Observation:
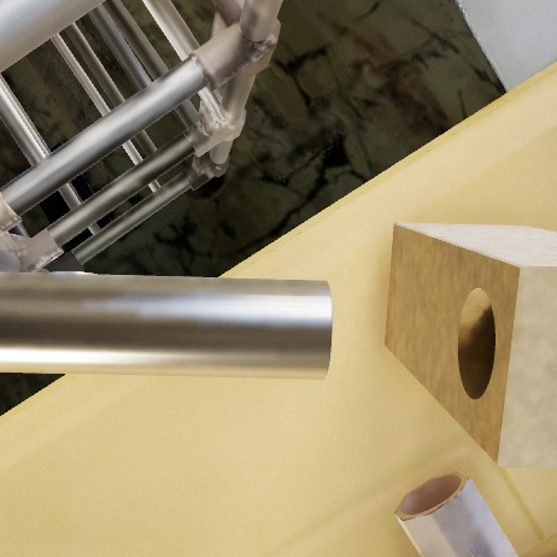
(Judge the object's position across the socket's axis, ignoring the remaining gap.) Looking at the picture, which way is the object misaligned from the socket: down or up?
Up
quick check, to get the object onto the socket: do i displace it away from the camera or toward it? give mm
away from the camera, 2 mm
